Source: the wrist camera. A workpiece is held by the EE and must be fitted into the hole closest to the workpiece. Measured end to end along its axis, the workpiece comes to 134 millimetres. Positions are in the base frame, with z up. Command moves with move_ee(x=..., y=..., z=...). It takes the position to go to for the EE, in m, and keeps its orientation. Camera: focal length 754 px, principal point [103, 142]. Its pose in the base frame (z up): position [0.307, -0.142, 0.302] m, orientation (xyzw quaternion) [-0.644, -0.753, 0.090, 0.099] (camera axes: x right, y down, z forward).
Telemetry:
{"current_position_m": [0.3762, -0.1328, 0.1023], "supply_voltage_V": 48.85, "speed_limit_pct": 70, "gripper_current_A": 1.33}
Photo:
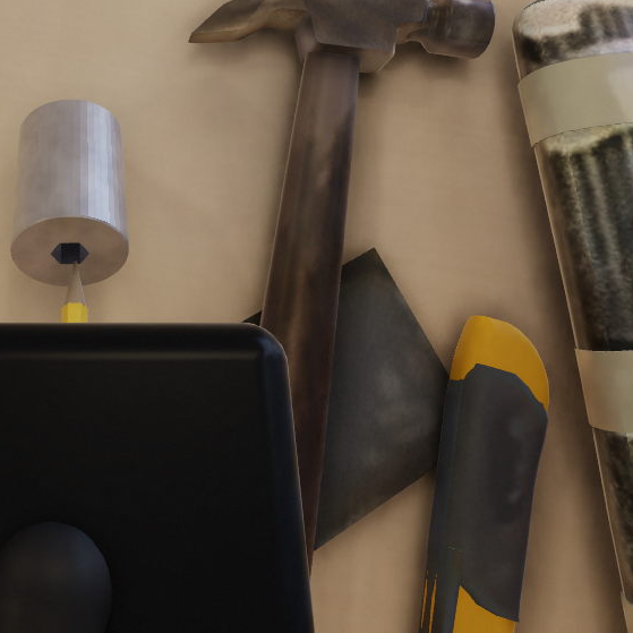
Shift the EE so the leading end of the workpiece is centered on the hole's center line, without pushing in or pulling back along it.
move_ee(x=0.3766, y=-0.1344, z=0.1020)
